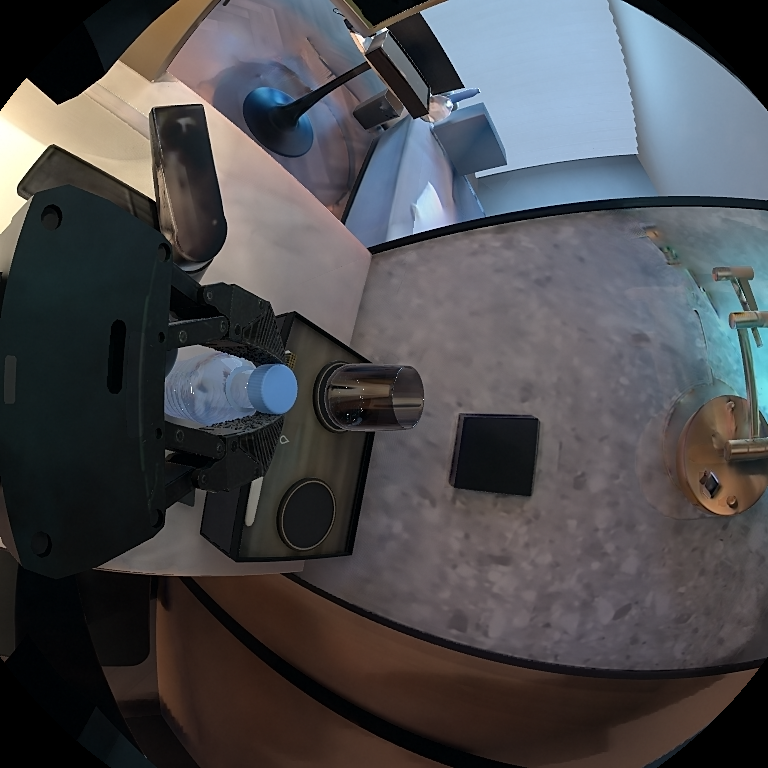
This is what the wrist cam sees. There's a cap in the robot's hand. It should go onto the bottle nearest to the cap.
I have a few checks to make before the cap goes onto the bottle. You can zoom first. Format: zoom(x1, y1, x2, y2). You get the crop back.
zoom(220, 340, 320, 440)
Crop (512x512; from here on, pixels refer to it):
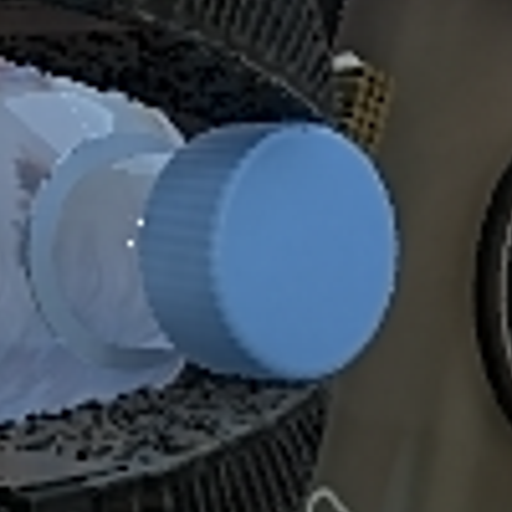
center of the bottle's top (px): (172, 250)
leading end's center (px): (235, 250)
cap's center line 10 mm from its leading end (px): (289, 251)
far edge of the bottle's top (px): (251, 250)
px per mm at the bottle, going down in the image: 7.8
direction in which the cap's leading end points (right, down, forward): [-0.87, 0.00, 0.49]
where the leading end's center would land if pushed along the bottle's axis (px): (170, 251)
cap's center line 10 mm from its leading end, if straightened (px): (283, 249)
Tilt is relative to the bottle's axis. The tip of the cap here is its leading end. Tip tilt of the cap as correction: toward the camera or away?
As correction, the tip should be tilted 6° away from the camera.
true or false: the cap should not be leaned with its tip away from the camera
false
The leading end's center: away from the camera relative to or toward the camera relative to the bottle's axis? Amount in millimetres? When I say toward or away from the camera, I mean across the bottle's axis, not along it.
0 mm
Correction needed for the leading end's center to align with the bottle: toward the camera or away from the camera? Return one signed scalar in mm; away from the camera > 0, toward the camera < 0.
0
